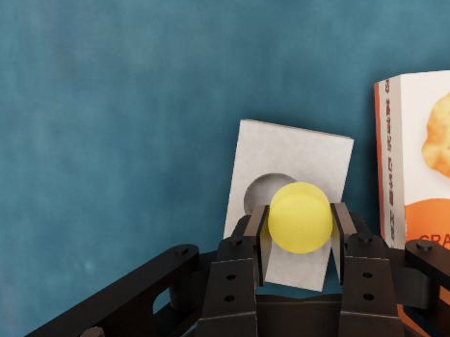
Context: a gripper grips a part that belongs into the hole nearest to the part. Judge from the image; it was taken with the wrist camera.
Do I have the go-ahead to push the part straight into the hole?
No. Tilt the part's tail end 3° nearer to the camera, pivoting on its leading end. Move the part 13.3 mm to the left and 1.7 mm further from the camera. Then push it straight in.
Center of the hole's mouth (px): (275, 204)
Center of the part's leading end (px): (299, 210)
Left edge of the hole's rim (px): (243, 200)
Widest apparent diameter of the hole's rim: 65 px
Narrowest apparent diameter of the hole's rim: 62 px
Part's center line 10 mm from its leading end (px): (300, 218)
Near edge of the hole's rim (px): (278, 173)
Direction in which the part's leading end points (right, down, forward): [0.04, -0.23, 0.97]
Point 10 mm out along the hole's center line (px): (274, 210)
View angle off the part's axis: 22°
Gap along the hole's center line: 11.6 mm
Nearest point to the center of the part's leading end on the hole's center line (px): (273, 211)
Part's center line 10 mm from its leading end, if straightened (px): (300, 217)
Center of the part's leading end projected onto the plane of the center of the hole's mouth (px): (299, 204)
